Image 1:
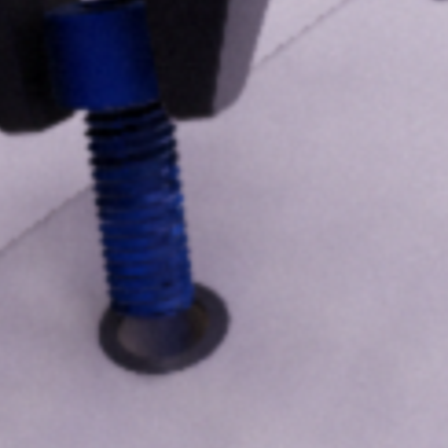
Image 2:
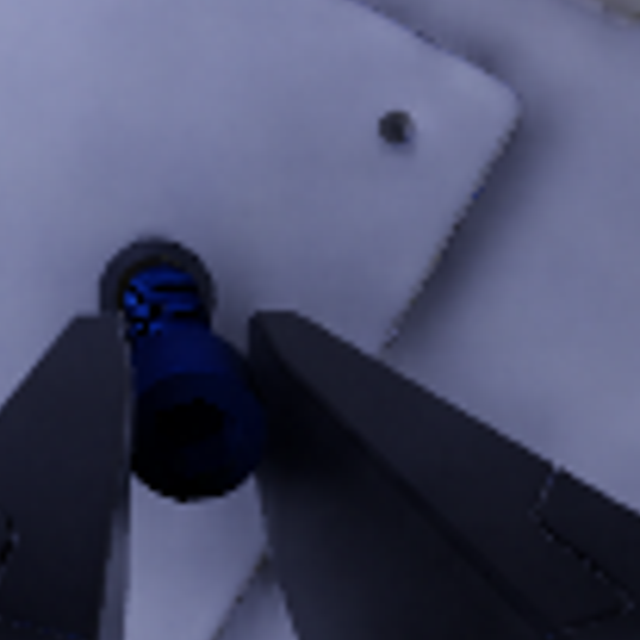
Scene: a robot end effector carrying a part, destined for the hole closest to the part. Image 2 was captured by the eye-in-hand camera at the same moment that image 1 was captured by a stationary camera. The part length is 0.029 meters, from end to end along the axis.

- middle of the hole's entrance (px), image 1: [162, 324]
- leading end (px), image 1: [152, 303]
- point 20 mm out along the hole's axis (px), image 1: [121, 161]
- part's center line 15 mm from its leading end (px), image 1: [132, 151]
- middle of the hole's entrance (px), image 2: [156, 297]
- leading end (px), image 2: [161, 298]
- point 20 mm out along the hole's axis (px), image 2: [165, 305]
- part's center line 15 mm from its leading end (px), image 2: [177, 363]
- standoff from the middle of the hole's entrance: 2.9 mm
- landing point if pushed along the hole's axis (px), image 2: [160, 297]
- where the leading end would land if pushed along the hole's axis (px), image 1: [157, 324]

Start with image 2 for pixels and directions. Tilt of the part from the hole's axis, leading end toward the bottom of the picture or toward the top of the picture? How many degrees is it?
22 deg up

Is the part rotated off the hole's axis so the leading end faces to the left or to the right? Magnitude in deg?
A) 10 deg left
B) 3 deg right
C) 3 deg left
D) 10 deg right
C

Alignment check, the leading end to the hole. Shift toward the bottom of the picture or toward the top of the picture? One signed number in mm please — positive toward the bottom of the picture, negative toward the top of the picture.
0.0

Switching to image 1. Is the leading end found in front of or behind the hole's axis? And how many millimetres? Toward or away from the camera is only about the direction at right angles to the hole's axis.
0.2 mm behind
